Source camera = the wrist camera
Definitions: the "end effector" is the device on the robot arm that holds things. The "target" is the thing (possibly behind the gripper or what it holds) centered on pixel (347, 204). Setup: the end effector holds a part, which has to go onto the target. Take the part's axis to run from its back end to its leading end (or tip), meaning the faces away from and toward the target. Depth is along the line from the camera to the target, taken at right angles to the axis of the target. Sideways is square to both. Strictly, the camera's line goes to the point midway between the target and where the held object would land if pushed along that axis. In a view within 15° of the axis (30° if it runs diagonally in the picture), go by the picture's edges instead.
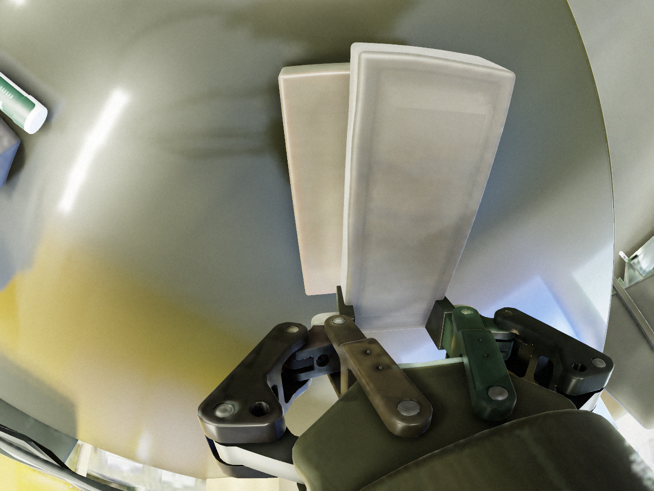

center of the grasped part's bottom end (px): [398, 199]
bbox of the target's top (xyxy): [276, 69, 408, 296]
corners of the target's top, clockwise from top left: [276, 74], [408, 69], [390, 288], [305, 296]
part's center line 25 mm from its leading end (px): [412, 238]
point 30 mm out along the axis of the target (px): [357, 244]
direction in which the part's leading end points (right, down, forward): [-0.04, -0.68, 0.73]
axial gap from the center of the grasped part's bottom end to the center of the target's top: 11.4 mm
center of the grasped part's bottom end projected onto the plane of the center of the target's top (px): [392, 186]
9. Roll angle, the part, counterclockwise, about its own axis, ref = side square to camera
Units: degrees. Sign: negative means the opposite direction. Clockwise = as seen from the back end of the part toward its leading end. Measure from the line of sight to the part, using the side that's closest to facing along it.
-25
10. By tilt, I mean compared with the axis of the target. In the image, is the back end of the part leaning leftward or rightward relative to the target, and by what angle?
Leftward, 4°
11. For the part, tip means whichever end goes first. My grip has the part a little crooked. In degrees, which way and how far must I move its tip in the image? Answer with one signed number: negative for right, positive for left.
4°
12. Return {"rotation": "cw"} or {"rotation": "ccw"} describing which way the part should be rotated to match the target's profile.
{"rotation": "ccw"}
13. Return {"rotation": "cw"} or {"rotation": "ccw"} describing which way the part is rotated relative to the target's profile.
{"rotation": "cw"}
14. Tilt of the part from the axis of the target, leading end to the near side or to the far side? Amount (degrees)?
near side, 2 degrees
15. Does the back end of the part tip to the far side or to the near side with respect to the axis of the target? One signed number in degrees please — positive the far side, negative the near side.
+2
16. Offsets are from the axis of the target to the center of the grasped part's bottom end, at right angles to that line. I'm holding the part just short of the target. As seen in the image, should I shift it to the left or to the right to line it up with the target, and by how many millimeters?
To the left, 22.5 mm
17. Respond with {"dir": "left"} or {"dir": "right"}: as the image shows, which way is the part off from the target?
{"dir": "right"}
